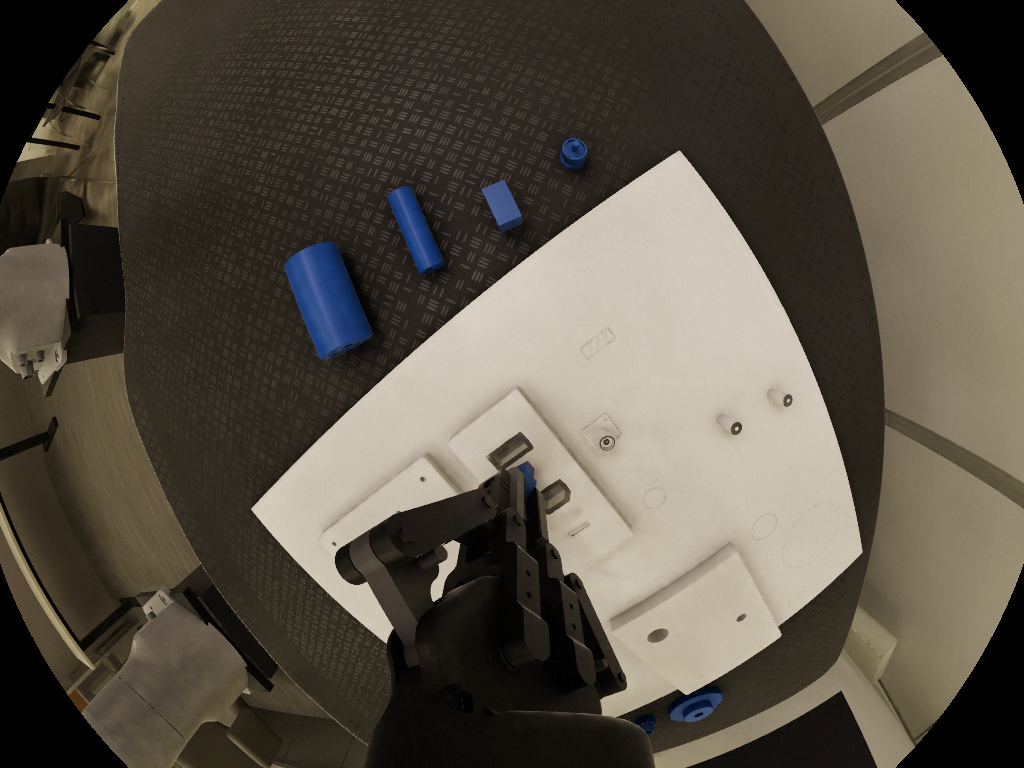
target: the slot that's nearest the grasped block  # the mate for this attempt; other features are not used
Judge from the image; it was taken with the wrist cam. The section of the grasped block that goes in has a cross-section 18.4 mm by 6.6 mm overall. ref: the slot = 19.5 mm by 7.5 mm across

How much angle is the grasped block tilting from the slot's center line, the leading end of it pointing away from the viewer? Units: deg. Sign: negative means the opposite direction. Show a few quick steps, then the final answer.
If it were straight, the grasped block would be seen about 24° from end-on
It's seen about 42° from end-on
Its rear end leans 42 - 24 = 18° away from the viewer, so its leading end points toward the viewer
Answer: -18
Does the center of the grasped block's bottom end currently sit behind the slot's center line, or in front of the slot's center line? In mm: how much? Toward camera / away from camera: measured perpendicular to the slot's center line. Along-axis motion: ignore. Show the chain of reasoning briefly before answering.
Leading end at (517,471), slot at (510,452)
Gap along the axis ≈ 4.2 mm
Pushed straight in, it lands at (518,468)
Its miss has a component of 15.4 px away from the viewer
Scale that way ≈ 1.67 px/mm
Offset = 15.4 / 1.67 = 9.2 mm
Answer: Behind, 9.2 mm
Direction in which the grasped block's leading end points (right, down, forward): [0.14, -0.46, 0.88]
